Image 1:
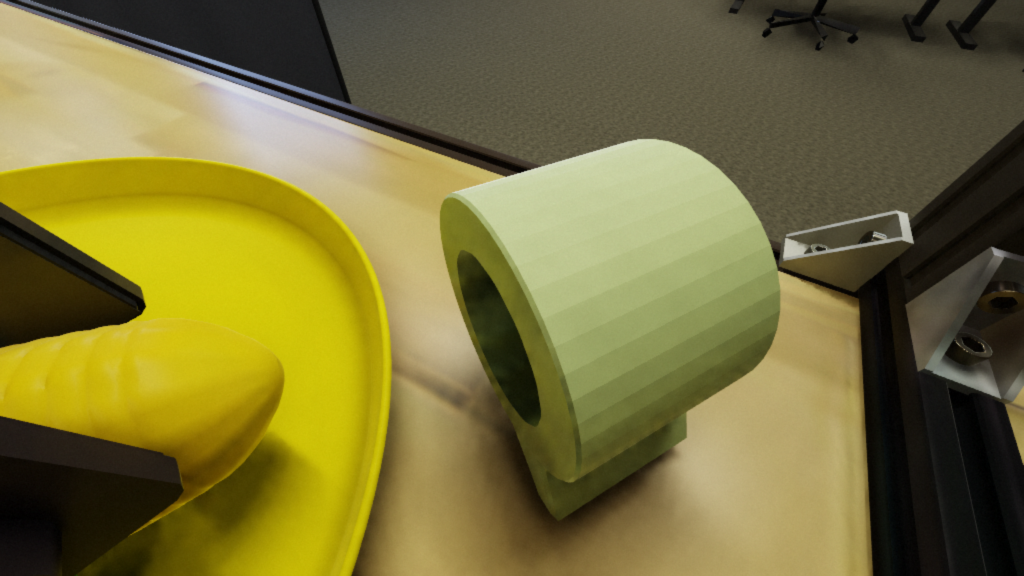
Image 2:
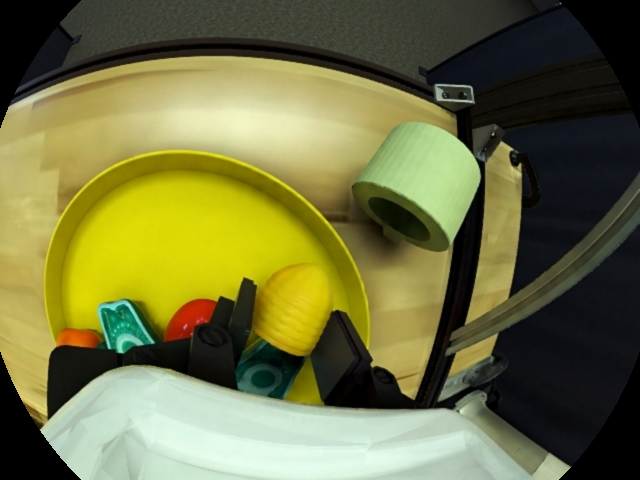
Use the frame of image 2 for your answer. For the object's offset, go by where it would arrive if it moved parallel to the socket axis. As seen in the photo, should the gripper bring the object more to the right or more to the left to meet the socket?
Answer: It should bring it more to the right.
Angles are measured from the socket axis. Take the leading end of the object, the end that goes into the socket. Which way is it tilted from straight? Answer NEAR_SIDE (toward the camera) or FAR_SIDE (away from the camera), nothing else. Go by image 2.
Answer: FAR_SIDE
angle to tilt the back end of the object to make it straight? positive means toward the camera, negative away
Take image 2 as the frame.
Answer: -3°
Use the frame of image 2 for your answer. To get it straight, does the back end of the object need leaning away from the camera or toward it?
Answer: Away from the camera
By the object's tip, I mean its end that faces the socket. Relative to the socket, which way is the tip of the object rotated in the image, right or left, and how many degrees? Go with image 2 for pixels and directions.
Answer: Left, 3 degrees
